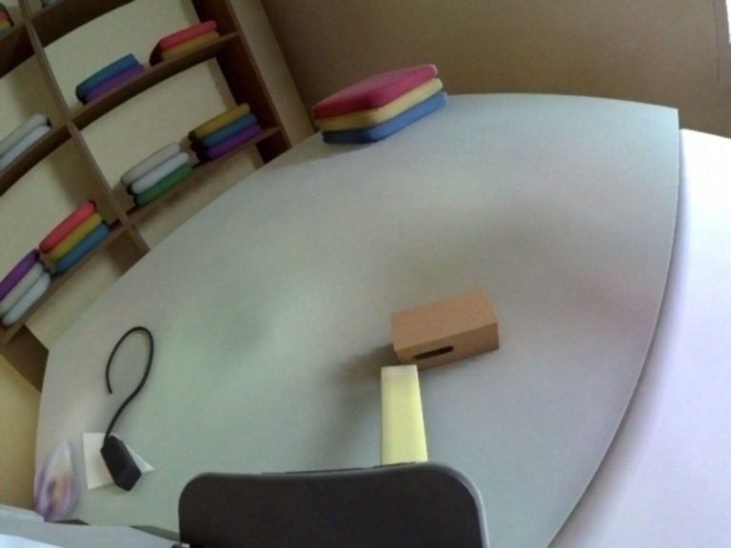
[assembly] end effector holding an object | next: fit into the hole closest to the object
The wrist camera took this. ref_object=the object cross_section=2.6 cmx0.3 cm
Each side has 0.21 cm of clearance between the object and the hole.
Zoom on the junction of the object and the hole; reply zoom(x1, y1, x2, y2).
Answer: zoom(320, 330, 490, 500)
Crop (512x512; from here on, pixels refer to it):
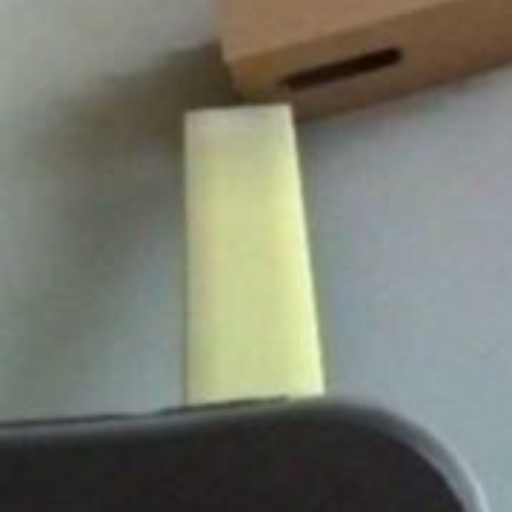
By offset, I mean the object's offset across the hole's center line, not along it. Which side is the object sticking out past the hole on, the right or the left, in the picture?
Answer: left
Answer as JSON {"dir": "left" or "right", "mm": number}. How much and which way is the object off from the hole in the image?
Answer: {"dir": "left", "mm": 26.6}
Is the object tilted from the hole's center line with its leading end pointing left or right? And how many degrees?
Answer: 1.3° right
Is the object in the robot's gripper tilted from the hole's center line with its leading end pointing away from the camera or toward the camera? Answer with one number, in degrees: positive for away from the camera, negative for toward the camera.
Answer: +12.0
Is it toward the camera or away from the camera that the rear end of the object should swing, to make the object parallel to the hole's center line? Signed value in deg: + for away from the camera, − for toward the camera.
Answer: +12.0
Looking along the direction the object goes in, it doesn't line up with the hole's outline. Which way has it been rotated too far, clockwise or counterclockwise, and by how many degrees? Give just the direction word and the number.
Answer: clockwise 13.1
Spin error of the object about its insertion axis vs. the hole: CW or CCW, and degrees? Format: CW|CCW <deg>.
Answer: CW 13.1
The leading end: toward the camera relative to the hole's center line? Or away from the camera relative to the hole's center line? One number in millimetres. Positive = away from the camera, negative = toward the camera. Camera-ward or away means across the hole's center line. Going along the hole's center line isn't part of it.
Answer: +4.2
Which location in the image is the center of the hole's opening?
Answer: (340,70)
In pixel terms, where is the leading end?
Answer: (236,112)
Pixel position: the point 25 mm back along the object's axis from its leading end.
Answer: (241,186)
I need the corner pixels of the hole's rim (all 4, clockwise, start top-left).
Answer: (277,77), (398,45), (402,62), (283,94)
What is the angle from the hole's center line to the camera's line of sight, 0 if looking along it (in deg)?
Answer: 52.7
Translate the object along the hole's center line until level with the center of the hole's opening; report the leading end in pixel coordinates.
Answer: (234,100)
